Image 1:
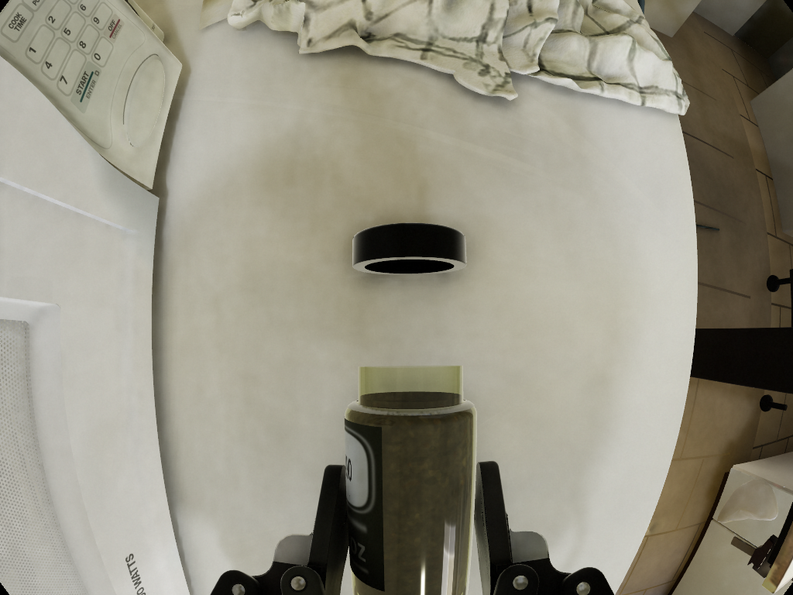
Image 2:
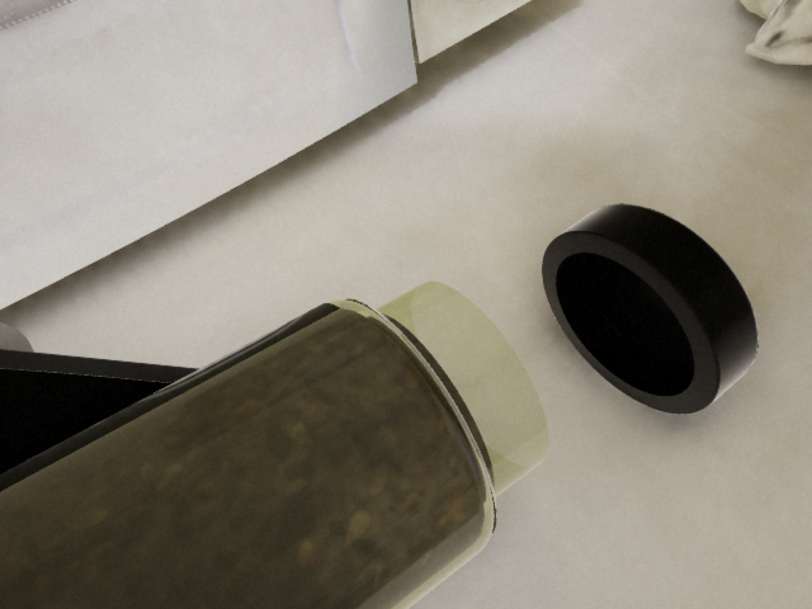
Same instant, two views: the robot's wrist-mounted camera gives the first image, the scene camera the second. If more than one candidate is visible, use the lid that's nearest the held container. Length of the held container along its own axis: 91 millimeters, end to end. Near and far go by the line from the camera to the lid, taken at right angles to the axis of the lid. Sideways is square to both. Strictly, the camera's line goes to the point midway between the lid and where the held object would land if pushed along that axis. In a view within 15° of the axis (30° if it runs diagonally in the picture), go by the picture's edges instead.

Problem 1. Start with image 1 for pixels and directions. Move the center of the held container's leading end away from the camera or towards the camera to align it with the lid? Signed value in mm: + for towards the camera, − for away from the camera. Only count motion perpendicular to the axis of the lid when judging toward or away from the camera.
-18.9
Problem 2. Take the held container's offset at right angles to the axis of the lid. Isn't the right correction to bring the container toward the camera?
No
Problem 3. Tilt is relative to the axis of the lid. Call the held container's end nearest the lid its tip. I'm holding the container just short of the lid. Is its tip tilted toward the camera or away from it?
Away from the camera.
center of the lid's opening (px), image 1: (409, 267)
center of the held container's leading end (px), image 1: (410, 366)
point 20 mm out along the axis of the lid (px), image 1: (410, 318)
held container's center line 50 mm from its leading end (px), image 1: (410, 506)
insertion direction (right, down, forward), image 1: [-0.01, -1.00, 0.07]
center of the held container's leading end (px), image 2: (472, 375)
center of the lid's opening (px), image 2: (617, 325)
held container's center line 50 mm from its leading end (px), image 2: (183, 562)
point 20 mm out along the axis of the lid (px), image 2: (546, 381)
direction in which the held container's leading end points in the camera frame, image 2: [0.82, -0.46, 0.35]
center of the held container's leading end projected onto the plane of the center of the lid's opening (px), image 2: (625, 261)
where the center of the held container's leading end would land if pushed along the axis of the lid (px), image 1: (409, 258)
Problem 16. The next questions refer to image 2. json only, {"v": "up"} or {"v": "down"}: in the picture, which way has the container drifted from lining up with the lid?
{"v": "up"}
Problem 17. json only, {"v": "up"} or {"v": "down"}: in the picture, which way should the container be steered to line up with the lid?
{"v": "down"}
